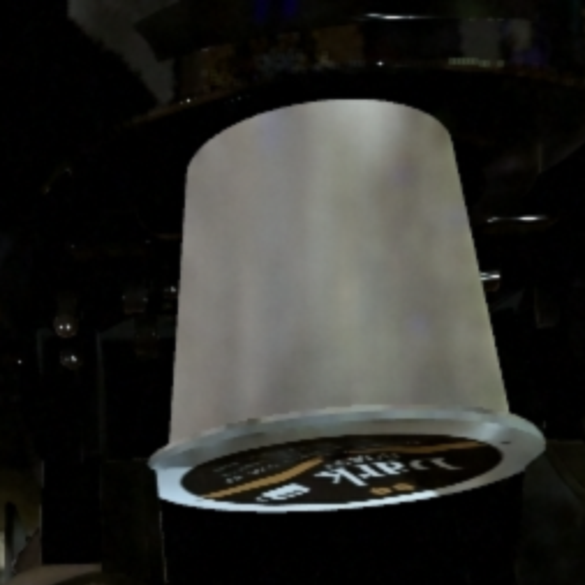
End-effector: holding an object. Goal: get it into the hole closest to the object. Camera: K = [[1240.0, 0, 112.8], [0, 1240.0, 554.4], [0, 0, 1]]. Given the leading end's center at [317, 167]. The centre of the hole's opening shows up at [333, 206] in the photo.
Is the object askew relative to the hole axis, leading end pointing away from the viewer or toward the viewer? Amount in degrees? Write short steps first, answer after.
If it were straight, the object would be seen about 69° from end-on
It's seen about 64° from end-on
Its back end leans 69 - 64 = 5° toward the viewer, so its leading end points away from the viewer
Answer: 5 deg away

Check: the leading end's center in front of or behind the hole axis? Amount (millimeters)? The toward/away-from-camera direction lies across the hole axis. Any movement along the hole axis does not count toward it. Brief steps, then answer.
Leading end at [317, 167], hole at [333, 206]
Gap along the axis ≈ 4.3 mm
Pushed straight in, it lands at [315, 136]
Its miss has a component of 71.4 px toward the viewer
Scale that way ≈ 2.42 px/mm
Offset = 71.4 / 2.42 = 29.5 mm
Answer: 29.5 mm in front

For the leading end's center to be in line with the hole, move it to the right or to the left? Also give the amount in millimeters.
2.0 mm right

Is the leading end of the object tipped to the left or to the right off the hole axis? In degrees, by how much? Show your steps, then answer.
Leading end at [317, 167]
30 mm back along its center line: [332, 377]
If it were straight, that would be at [330, 382]
The difference has a component of 2.2 px to the right
At about 7.55 px/mm, that's 2.2 / 7.55 = 0.3 mm
Its back end leans asin(0.3 / 30) = 1° that way, so its leading end points to the left
Answer: 1 deg left

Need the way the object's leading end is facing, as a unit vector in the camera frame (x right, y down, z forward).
[-0.04, -0.99, 0.16]
